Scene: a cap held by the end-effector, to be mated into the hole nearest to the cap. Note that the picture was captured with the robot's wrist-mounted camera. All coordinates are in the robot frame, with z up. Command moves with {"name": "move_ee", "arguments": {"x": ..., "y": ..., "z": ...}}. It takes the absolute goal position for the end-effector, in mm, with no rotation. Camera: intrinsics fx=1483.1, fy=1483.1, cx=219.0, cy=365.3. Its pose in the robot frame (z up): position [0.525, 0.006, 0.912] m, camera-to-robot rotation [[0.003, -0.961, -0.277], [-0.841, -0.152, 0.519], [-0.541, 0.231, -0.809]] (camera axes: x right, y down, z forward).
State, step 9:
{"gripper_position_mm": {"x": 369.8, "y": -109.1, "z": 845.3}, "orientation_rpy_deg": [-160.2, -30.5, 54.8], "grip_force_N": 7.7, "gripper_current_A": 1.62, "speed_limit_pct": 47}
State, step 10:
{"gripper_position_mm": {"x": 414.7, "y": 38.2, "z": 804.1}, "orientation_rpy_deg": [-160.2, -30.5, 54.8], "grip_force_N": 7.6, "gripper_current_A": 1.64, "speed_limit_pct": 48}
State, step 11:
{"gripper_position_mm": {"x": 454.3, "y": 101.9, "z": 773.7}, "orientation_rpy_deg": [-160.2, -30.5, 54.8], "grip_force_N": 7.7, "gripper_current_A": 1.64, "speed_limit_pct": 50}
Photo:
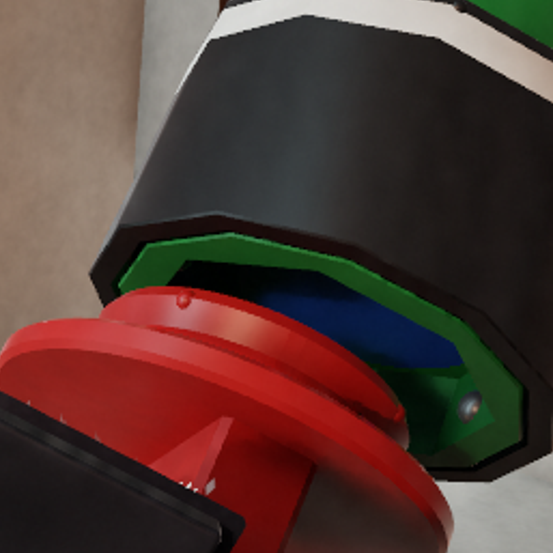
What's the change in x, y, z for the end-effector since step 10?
{"x": 39.6, "y": 63.7, "z": -30.4}
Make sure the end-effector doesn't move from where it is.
{"name": "move_ee", "arguments": {"x": 454.3, "y": 101.9, "z": 773.7}}
